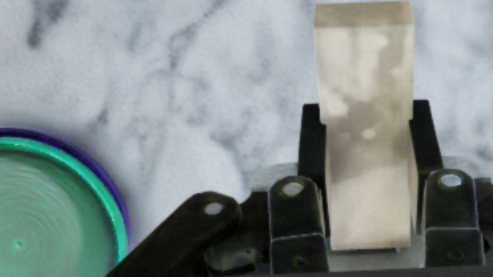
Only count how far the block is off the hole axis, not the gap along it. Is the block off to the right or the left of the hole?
It's off to the right.
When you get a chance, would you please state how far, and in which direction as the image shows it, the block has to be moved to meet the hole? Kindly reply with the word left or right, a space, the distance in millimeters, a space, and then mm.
left 4 mm
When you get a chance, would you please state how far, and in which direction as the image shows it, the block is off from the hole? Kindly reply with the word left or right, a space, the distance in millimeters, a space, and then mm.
right 4 mm
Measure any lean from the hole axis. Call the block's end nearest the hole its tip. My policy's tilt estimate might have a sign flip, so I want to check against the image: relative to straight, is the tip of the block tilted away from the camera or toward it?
The tip is tilted toward the camera.
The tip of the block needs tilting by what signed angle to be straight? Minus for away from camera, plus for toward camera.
-4°
